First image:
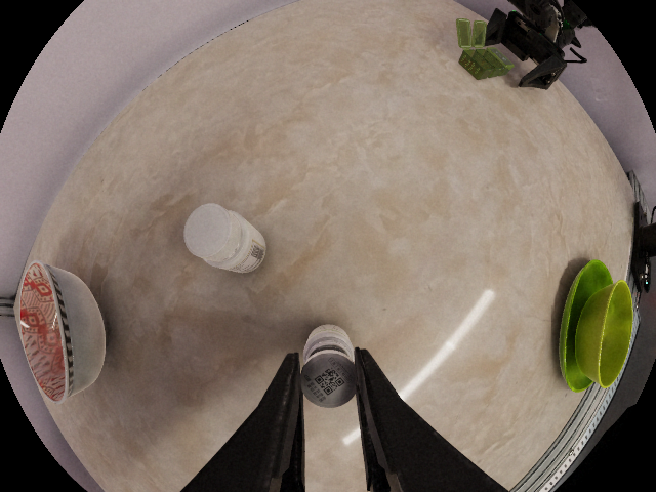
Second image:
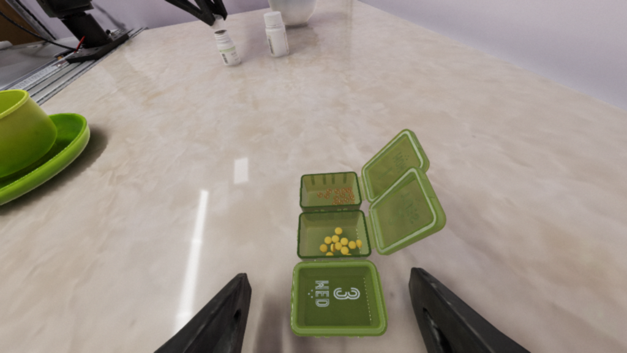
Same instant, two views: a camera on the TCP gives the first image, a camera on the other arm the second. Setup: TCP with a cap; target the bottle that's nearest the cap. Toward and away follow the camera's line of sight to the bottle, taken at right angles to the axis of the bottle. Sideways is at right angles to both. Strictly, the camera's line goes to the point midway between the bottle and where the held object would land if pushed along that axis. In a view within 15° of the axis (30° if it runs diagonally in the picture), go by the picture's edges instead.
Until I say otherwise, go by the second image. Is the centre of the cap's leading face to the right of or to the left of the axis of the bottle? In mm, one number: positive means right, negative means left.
-1.9
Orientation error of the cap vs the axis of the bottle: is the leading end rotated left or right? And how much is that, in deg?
left, 6°
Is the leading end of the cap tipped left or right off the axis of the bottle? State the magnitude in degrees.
left, 6°
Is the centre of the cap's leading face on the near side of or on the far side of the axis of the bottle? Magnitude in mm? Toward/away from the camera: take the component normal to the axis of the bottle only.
far side, 2.4 mm
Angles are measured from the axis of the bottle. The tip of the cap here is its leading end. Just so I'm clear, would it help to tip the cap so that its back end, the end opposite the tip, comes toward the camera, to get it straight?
No
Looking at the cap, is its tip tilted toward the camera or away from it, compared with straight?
away
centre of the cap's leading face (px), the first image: (329, 376)
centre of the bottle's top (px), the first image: (329, 365)
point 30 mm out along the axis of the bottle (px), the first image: (329, 389)
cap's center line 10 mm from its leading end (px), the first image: (329, 380)
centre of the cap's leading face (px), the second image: (217, 26)
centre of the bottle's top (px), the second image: (220, 31)
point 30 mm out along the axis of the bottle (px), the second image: (211, 7)
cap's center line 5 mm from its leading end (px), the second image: (215, 22)
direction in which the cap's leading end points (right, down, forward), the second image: [-0.06, 0.55, 0.83]
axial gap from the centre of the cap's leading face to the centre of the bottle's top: 7.5 mm
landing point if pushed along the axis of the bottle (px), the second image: (219, 31)
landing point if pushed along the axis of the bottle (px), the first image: (329, 371)
